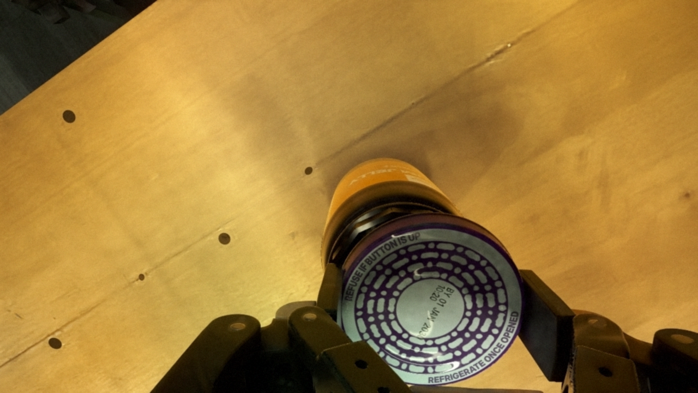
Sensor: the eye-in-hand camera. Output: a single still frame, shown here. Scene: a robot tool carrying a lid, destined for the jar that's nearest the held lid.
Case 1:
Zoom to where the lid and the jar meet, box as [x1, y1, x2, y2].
[310, 103, 600, 393]
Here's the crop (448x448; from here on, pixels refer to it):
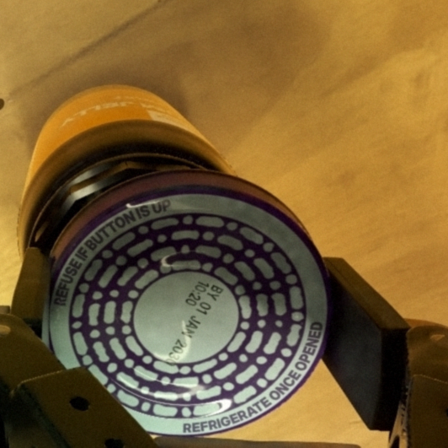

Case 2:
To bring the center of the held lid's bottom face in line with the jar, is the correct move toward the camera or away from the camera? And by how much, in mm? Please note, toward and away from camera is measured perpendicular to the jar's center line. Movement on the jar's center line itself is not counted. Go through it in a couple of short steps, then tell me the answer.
Leading end at [180, 299], jar at [147, 281]
Gap along the axis ≈ 7.5 mm
Pushed straight on, it lands at [175, 285]
Its miss has a component of 12.3 px away from the camera
Scale that way ≈ 3.7 px/mm
Offset = 12.3 / 3.7 = 3.3 mm
So: toward, 3.3 mm

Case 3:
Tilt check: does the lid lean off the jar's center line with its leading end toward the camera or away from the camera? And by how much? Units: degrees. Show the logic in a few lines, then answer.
If it were straight, the lid would be seen about 28° from end-on
It's seen about 32° from end-on
Its rear end leans 32 - 28 = 4° away from the camera, so its leading end points toward the camera
So: toward, 4 degrees

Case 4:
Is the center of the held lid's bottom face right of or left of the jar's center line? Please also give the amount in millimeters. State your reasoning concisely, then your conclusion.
Leading end at [180, 299], jar at [147, 281]
Gap along the axis ≈ 7.5 mm
Pushed straight on, it lands at [175, 285]
Its miss has a component of 25.3 px right
Scale that way ≈ 3.98 px/mm
Offset = 25.3 / 3.98 = 6.4 mm
So: right, 6.4 mm

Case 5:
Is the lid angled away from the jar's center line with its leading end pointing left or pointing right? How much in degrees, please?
right, 3 degrees

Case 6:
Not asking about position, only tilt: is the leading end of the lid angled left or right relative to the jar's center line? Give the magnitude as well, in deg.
right, 3 degrees

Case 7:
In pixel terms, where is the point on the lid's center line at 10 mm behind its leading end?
[187, 323]

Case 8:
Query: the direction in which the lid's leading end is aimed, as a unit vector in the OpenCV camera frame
[0.03, -0.30, 0.95]

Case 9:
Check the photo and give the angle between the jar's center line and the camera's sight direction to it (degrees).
25 degrees
